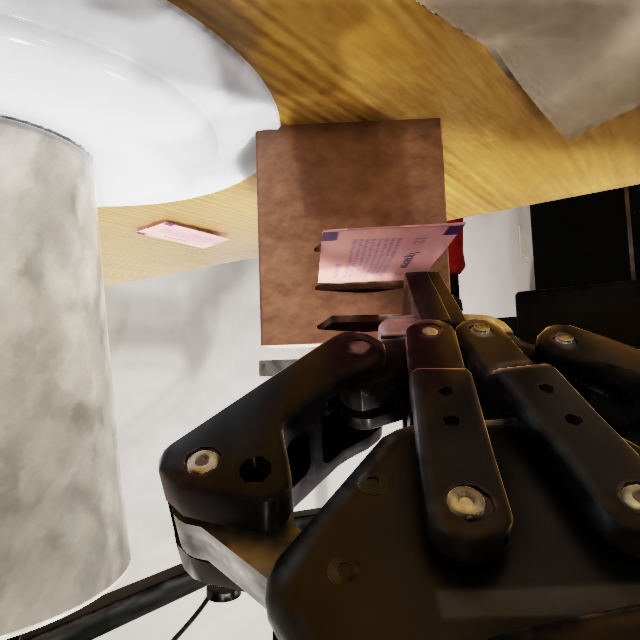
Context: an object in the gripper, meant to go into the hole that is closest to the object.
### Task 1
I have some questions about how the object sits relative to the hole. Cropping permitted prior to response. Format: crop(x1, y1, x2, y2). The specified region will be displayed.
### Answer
crop(250, 160, 440, 350)
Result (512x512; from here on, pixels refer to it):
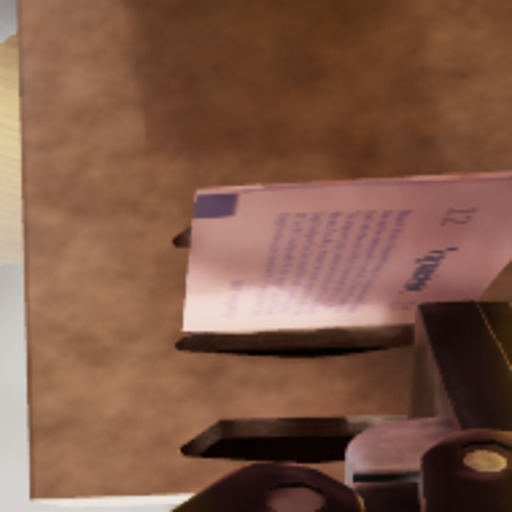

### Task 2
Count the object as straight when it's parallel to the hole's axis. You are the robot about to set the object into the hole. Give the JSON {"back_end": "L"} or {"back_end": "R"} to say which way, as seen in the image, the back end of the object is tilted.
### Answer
{"back_end": "R"}

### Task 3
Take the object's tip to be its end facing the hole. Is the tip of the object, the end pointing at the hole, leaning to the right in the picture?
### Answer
No

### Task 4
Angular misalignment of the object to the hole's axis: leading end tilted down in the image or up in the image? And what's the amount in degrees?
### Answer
3 degrees down

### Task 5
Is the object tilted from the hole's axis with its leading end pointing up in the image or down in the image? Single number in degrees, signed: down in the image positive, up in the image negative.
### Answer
+3

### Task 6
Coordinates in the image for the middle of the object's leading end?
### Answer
(321, 326)

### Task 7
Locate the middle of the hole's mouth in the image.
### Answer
(320, 334)

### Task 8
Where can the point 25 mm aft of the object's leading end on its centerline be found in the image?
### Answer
(344, 280)

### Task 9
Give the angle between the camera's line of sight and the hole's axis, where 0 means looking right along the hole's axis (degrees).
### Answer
9

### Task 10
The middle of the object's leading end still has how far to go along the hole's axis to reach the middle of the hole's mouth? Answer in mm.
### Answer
Can't tell exactly from nearly end-on: about 0 to 19 mm. A side view would help.

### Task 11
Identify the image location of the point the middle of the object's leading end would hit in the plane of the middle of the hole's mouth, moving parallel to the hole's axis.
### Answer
(317, 334)
